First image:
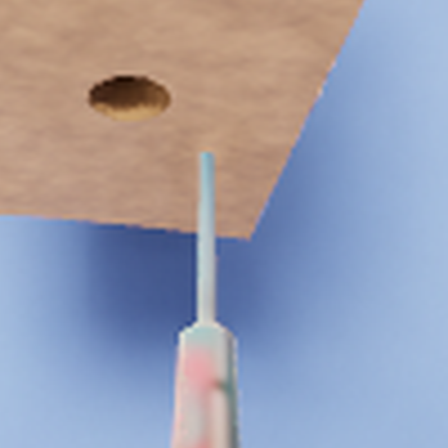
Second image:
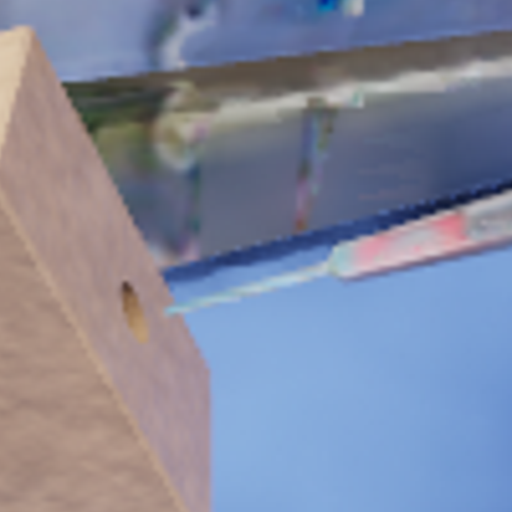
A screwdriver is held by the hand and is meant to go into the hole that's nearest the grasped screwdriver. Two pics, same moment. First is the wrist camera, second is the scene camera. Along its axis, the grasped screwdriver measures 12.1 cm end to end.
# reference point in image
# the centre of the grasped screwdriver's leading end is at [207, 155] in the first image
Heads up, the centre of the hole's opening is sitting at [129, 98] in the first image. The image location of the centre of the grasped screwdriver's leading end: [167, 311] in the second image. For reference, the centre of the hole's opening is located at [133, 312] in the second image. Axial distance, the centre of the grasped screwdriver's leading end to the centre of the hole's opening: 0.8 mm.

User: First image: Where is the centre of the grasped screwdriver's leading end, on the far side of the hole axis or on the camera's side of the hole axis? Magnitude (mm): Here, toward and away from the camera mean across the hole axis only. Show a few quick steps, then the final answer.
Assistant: The first image: leading end at [207, 155], hole at [129, 98]
The second image: leading end at [167, 311], hole at [133, 312]
Let g be the gap along the axis, d the offset away from the first image's camera, and s the offset to the right in the first image
s ≈ 6.9 mm
In the first image it looks 5.2 mm out along the axis: 0.77 g + 0.64 d - 0.03 s = 5.2
In the second image it looks 1.1 mm across the axis (down is positive): 0.75 d - 0.66 s = 1.1
Solving: g = 0.8 mm, d = 7.5 mm
So: 7.5 mm to the far side
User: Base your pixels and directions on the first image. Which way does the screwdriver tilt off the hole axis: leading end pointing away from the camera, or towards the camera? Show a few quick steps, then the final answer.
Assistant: Leading end at [207, 155]
20 mm back along its center line: [207, 343]
If it were straight, that would be at [205, 334]
The difference has a component of 9.9 px away from the camera
At about 5.3 px/mm, that's 9.9 / 5.3 = 1.9 mm
Its rear end leans asin(1.9 / 20) = 5° that way, so its leading end points towards the camera
So: Towards
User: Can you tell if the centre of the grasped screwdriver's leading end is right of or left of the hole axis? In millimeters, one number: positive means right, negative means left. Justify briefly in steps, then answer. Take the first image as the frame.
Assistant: Leading end at [207, 155], hole at [129, 98]
Gap along the axis ≈ 0.8 mm
Pushed straight in, it lands at [207, 149]
Its miss has a component of 78.6 px right
Scale that way ≈ 11.42 px/mm
Offset = 78.6 / 11.42 = 6.9 mm
So: +6.9
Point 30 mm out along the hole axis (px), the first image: [118, 387]
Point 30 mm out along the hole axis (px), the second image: [412, 219]
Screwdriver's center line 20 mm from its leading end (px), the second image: [345, 264]
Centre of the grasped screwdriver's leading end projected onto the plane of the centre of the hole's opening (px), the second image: [160, 313]
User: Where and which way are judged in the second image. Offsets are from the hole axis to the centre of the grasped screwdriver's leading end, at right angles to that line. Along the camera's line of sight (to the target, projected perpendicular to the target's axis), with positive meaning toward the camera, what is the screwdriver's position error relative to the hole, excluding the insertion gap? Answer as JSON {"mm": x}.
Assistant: {"mm": -10.1}
